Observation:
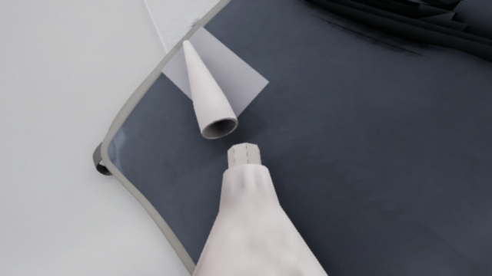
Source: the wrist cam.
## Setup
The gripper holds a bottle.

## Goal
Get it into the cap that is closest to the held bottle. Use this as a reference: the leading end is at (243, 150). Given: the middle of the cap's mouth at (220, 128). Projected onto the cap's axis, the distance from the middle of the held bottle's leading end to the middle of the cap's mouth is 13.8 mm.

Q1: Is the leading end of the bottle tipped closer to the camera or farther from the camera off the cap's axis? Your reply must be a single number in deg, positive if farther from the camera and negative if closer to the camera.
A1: +7
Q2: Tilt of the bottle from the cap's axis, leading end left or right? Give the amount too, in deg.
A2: Right, 16°
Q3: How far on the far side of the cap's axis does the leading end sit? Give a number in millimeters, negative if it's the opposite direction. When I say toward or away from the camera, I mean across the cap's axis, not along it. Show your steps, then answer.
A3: Leading end at (243, 150), cap at (220, 128)
Gap along the axis ≈ 13.8 mm
Pushed straight in, it lands at (230, 120)
Its miss has a component of 4.3 px closer to the camera
Scale that way ≈ 1.16 px/mm
Offset = 4.3 / 1.16 = 3.7 mm
Answer: -3.7
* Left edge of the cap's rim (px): (204, 135)
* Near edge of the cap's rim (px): (216, 121)
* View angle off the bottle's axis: 64°
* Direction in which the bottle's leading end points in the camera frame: [-0.10, -0.87, 0.49]
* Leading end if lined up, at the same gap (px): (232, 158)
